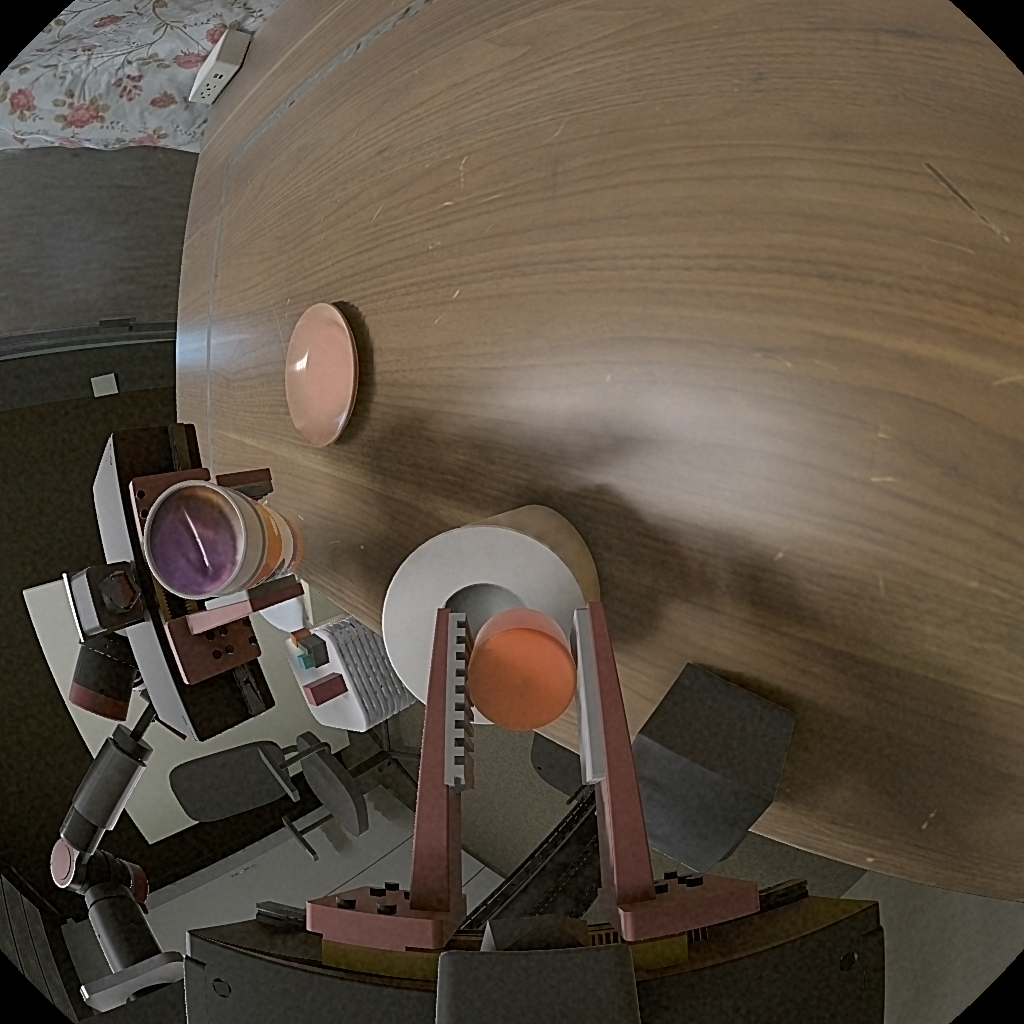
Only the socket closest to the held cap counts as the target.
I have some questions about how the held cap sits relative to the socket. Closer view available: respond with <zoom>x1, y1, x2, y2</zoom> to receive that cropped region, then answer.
<zoom>410, 510, 690, 790</zoom>
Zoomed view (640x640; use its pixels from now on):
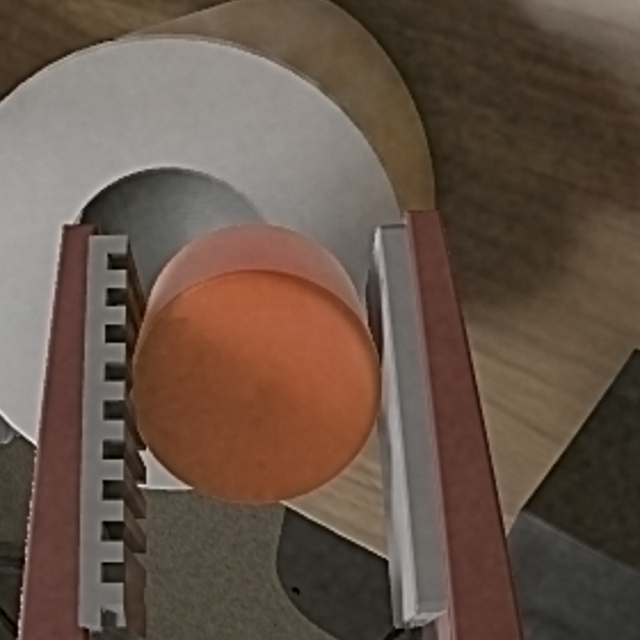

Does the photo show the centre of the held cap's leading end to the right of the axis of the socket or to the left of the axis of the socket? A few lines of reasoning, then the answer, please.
Leading end at (253, 328), socket at (170, 275)
Gap along the axis ≈ 18.1 mm
Pushed straight in, it lands at (251, 289)
Its miss has a component of 81.2 px to the right
Scale that way ≈ 7.03 px/mm
Offset = 81.2 / 7.03 = 11.6 mm
So: Right

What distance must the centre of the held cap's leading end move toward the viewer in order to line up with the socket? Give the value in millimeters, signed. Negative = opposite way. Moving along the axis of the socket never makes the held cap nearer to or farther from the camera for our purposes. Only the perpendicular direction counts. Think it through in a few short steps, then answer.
Leading end at (253, 328), socket at (170, 275)
Gap along the axis ≈ 18.1 mm
Pushed straight in, it lands at (251, 289)
Its miss has a component of 7.9 px away from the viewer
Scale that way ≈ 6.7 px/mm
Offset = 7.9 / 6.7 = 1.2 mm
So: 1.2

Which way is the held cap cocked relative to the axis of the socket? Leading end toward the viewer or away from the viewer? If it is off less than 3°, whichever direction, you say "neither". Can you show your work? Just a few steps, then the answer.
If it were straight, the held cap would be seen about 18° from end-on
It's seen about 17° from end-on
Its rear end leans 18 - 17 = 1° toward the viewer, so its leading end points away from the viewer
So: neither

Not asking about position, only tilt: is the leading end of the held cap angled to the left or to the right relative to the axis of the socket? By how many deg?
Right, 1°

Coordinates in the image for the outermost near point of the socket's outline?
(177, 167)

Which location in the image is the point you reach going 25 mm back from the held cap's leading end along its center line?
(256, 396)

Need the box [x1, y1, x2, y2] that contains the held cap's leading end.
[145, 223, 361, 427]

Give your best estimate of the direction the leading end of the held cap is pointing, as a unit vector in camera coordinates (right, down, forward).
[0.01, 0.01, 1.00]

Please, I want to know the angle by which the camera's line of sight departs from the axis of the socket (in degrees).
15°

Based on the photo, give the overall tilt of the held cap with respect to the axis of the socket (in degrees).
1°

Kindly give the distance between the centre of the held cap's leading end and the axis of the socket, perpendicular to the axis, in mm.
11.6 mm
